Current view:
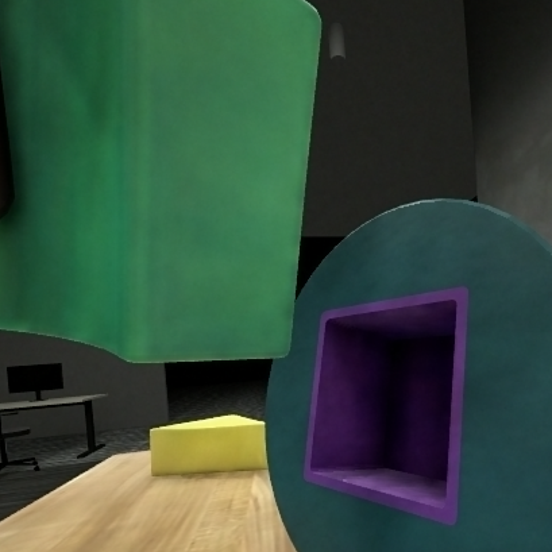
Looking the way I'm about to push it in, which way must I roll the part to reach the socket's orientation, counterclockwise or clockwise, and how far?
Counterclockwise, 17°.
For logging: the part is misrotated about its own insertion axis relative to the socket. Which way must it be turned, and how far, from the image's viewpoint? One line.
counterclockwise 17 degrees
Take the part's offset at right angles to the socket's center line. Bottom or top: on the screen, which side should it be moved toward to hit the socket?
bottom
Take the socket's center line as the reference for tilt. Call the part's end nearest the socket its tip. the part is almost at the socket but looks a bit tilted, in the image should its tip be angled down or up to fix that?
its tip should be angled down.
